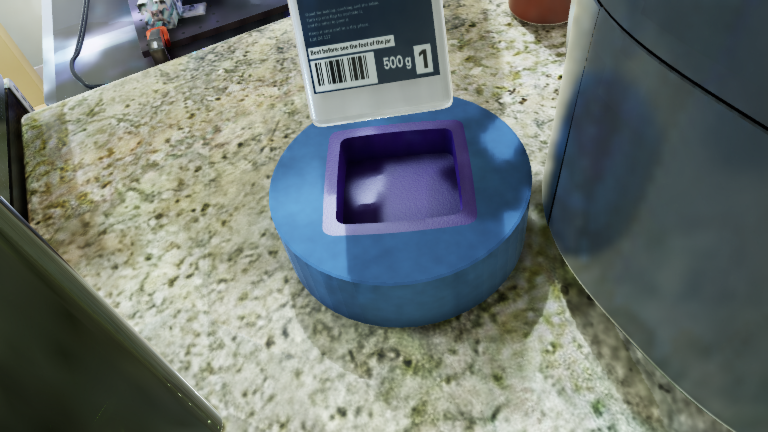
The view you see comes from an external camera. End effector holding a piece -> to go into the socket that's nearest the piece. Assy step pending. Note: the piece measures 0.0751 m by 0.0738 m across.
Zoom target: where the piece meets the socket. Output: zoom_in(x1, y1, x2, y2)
zoom_in(270, 0, 630, 360)
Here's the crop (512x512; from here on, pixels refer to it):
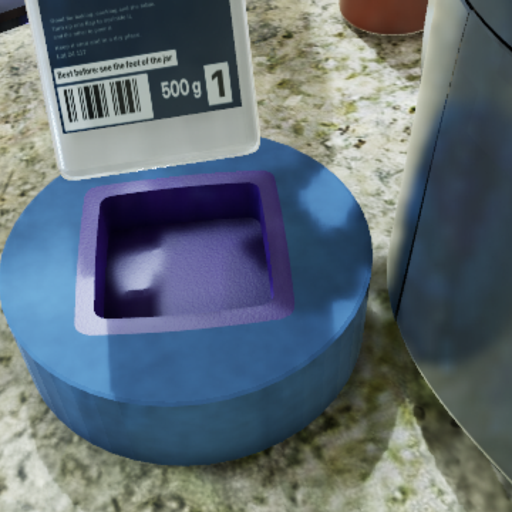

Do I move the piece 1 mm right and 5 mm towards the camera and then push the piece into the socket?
No. Tilt the piece's top 32° towards the camera, pivoting on its lower end. Then make that move, and push it straight in.

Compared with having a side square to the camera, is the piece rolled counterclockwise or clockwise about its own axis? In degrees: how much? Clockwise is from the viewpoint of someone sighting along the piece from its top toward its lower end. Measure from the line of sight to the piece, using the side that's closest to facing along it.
4° clockwise
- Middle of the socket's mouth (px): (180, 246)
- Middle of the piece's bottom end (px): (164, 155)
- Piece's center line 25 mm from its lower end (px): (154, 90)
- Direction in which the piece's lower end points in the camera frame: [0.15, 0.94, 0.31]

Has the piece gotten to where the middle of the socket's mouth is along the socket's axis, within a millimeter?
No
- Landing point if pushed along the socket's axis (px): (176, 238)
